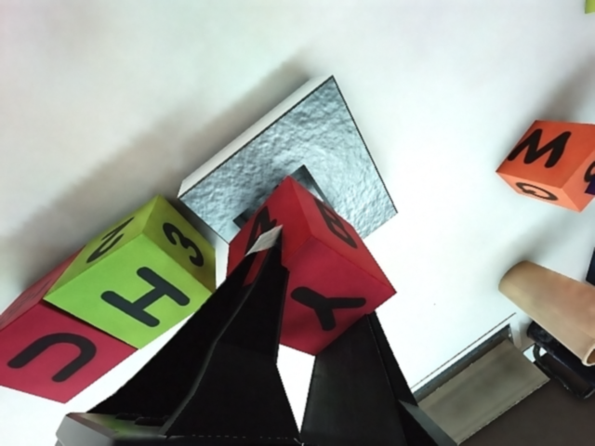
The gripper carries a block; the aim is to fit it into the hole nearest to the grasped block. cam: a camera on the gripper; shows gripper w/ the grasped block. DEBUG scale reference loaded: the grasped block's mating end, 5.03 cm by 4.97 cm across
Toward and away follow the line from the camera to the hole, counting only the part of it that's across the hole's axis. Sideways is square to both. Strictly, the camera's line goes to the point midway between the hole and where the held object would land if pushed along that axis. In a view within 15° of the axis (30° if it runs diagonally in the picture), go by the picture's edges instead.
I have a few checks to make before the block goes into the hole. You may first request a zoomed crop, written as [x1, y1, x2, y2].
[160, 100, 430, 370]
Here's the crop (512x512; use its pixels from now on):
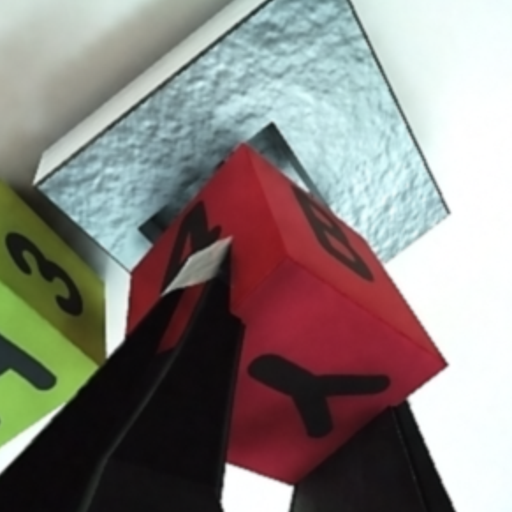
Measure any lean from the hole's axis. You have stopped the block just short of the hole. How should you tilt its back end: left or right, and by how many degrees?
Right, 8°
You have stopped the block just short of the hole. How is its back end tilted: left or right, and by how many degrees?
Left, 8°
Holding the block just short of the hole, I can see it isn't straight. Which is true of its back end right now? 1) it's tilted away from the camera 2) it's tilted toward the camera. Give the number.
1
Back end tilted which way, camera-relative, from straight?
Away from the camera.
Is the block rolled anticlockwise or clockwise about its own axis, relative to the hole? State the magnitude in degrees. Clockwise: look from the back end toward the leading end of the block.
15 deg anticlockwise
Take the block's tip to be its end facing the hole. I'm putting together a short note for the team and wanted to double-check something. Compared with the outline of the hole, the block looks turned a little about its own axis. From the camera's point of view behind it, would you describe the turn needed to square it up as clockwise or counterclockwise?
Clockwise
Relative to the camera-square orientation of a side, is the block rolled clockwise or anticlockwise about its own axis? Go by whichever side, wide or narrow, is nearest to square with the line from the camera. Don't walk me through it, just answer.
anticlockwise
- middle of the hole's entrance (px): [251, 233]
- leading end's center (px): [250, 253]
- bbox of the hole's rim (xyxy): [135, 120, 349, 326]
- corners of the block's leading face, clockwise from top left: [242, 140], [364, 238], [257, 339], [129, 270]
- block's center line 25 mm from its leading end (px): [267, 310]
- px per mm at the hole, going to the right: 3.1
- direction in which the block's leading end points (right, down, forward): [-0.18, -0.53, 0.83]
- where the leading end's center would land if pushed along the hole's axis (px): [240, 235]
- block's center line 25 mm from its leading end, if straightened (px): [278, 301]
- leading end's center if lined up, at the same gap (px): [262, 250]
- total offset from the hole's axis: 4 mm
